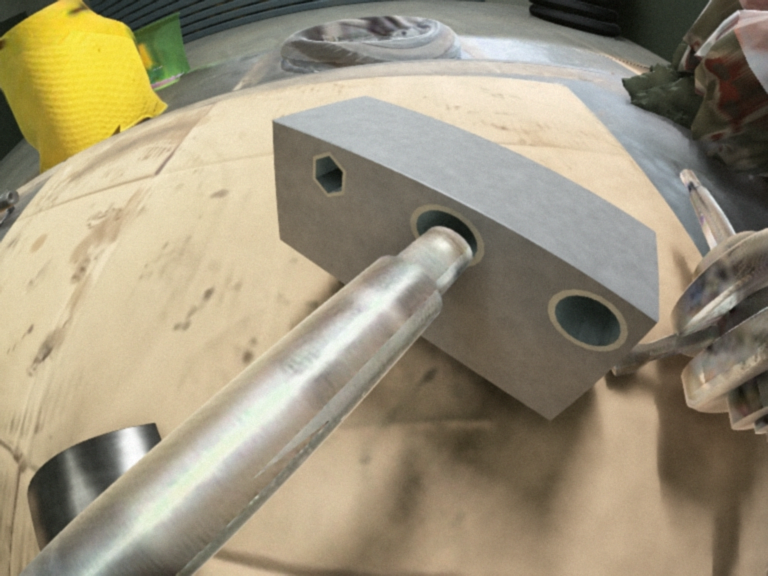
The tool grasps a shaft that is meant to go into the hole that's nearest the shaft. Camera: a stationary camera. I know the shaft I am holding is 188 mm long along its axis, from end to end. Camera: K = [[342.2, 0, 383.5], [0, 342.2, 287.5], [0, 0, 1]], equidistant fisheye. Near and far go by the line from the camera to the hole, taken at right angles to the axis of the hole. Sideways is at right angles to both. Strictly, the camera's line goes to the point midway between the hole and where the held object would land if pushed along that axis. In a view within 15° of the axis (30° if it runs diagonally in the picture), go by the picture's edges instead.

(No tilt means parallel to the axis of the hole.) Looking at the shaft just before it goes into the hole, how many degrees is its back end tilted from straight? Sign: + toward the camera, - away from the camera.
-2°
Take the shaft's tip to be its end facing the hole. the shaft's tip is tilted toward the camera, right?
yes
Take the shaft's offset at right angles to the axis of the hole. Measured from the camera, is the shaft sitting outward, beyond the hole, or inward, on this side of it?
Inward
